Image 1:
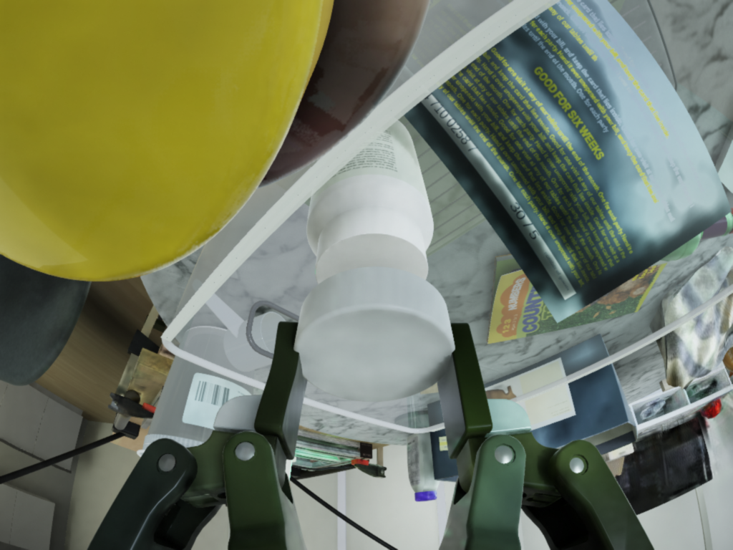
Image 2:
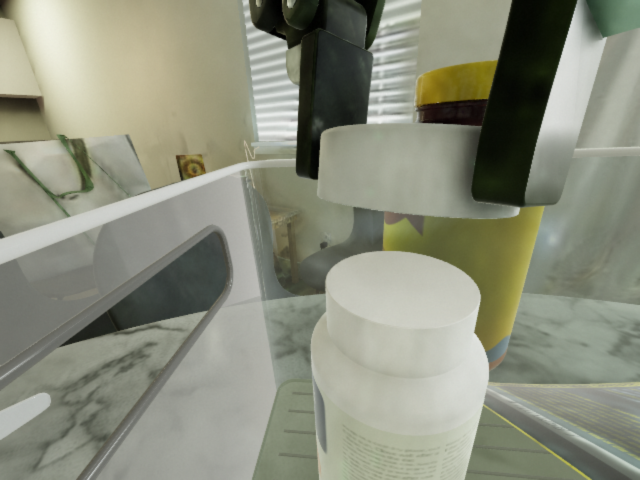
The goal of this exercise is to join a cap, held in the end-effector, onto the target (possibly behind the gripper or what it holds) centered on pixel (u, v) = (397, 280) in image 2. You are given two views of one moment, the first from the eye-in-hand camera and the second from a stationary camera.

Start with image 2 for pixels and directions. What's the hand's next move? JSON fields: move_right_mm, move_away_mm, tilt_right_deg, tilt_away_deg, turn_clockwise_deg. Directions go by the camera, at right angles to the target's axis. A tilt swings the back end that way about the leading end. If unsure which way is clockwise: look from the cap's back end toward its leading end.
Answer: {"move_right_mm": -1.3, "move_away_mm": -1.8, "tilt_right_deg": -4, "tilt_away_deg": -8, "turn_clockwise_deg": 0}
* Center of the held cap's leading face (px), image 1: (373, 323)
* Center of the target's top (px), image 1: (371, 275)
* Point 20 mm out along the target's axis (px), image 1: (373, 321)
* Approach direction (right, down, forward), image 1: [-0.02, -0.76, 0.65]
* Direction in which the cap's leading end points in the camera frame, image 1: [0.01, -0.64, 0.77]
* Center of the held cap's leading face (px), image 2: (408, 201)
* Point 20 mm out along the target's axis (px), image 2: (402, 211)
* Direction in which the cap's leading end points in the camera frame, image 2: [-0.06, 0.96, 0.26]
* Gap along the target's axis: 22 mm
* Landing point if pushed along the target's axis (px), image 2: (402, 277)
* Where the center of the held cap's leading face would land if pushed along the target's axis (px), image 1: (371, 271)
